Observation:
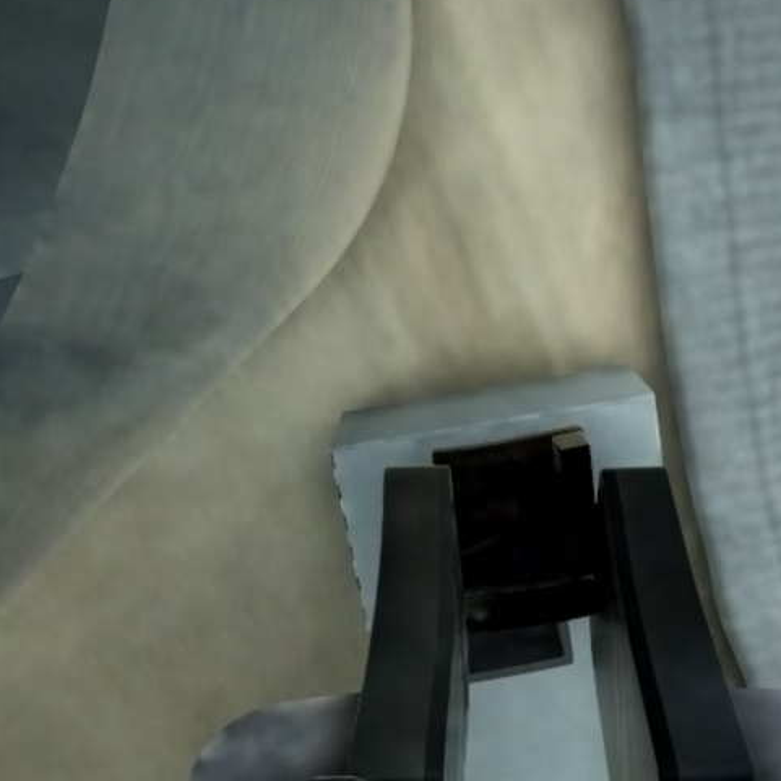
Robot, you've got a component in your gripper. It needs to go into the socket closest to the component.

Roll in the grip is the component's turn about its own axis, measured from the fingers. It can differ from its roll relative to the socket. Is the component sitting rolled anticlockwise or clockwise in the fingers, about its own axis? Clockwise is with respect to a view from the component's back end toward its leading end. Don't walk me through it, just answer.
Anticlockwise
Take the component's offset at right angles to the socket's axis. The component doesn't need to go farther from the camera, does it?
Yes, it does.
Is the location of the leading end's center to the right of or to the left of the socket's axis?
Right
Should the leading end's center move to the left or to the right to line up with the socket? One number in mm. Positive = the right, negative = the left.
-5.1
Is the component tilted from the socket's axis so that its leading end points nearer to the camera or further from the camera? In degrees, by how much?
0°
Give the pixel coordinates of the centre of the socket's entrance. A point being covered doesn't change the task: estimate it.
(482, 594)
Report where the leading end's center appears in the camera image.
(514, 521)
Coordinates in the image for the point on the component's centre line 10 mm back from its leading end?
(523, 557)
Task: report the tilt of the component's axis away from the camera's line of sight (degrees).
23°
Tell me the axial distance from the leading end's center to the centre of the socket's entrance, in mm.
12.7 mm
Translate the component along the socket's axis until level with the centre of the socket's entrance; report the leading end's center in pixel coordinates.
(506, 482)
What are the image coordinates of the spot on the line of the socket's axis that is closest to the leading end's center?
(487, 645)
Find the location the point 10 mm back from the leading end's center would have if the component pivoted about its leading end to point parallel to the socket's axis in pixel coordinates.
(522, 558)
